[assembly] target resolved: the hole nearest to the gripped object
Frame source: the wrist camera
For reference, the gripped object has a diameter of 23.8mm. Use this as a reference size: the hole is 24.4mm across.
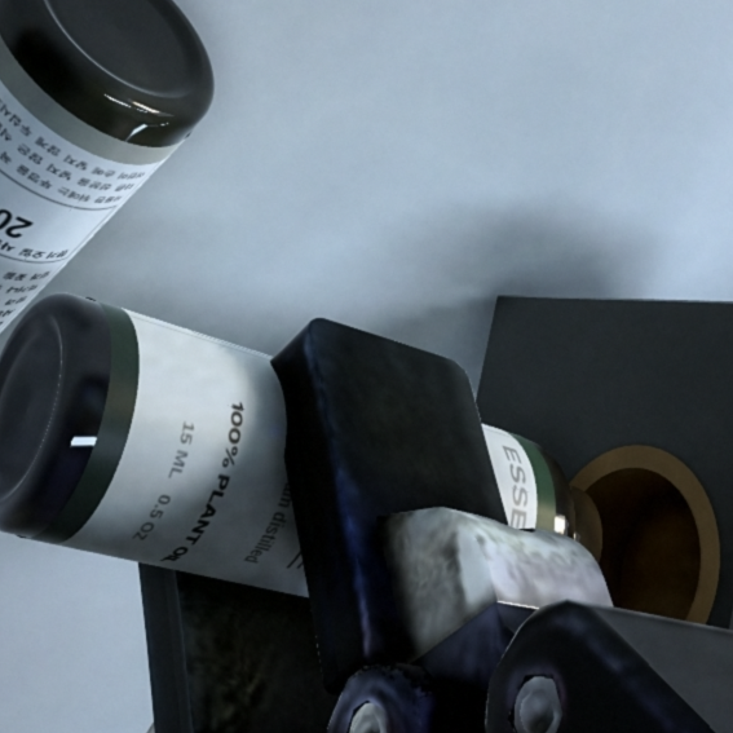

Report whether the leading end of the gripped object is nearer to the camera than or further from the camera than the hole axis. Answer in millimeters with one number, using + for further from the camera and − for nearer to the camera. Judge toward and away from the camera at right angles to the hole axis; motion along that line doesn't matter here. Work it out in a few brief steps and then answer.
Leading end at (555, 548), hole at (623, 564)
Gap along the axis ≈ 7.6 mm
Pushed straight in, it lands at (599, 557)
Its miss has a component of 25.1 px further from the camera
Scale that way ≈ 5.83 px/mm
Offset = 25.1 / 5.83 = 4.3 mm
=> 4.3
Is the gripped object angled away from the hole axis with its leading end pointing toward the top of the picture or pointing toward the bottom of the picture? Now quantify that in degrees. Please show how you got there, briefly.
Leading end at (555, 548)
50 mm back along its center line: (201, 455)
If it were straight, that would be at (203, 482)
The difference has a component of 26.5 px toward the top of the picture
At about 9.84 px/mm, that's 26.5 / 9.84 = 2.7 mm
Its rear end leans asin(2.7 / 50) = 3° that way, so its leading end points toward the bottom of the picture
=> 3° down
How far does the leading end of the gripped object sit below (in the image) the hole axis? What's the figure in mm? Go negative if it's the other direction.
-0.4
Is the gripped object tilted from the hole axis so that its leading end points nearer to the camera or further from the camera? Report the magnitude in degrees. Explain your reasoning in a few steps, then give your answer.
If it were straight, the gripped object would be seen about 46° from end-on
It's seen about 48° from end-on
Its rear end leans 48 - 46 = 2° further from the camera, so its leading end points nearer to the camera
=> 2° nearer
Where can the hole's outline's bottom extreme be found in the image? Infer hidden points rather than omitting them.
(606, 663)
